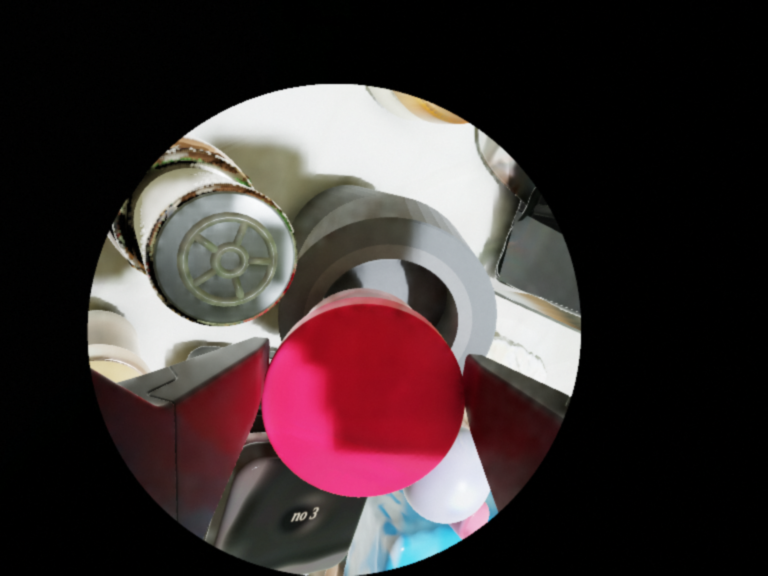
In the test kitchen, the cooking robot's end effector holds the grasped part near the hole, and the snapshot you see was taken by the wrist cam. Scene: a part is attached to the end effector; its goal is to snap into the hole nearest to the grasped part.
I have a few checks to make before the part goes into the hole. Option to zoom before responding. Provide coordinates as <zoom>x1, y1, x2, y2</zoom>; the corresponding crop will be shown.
<zoom>120, 110, 490, 480</zoom>
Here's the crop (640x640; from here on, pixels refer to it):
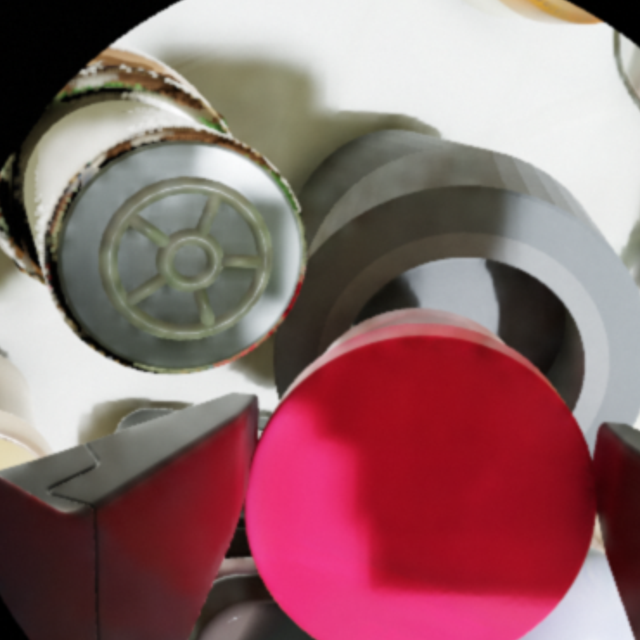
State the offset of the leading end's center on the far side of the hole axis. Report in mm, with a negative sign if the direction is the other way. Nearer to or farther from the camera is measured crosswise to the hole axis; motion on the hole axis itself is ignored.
6.3
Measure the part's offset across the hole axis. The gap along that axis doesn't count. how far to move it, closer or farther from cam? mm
closer, 6.3 mm
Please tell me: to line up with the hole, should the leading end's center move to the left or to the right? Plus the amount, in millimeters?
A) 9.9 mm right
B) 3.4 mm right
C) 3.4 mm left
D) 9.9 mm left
A
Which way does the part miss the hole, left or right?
left
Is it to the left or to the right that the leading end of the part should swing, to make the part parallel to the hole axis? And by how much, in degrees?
Right, 2 degrees
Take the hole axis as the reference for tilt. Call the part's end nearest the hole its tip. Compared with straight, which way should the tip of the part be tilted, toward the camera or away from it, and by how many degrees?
Toward the camera, 13°
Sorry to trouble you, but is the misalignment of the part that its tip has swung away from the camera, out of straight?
Yes
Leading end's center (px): [419, 422]
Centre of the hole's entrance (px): [464, 372]
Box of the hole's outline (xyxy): [342, 258, 585, 474]
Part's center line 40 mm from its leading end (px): [422, 500]
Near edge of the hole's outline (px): [462, 257]
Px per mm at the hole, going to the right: 4.6
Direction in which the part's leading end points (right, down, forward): [-0.06, -0.16, 0.98]
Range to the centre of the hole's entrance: 16.7 cm
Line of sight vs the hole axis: 27 degrees
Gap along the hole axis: 9.7 mm
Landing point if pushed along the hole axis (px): [419, 399]
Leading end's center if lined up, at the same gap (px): [465, 394]
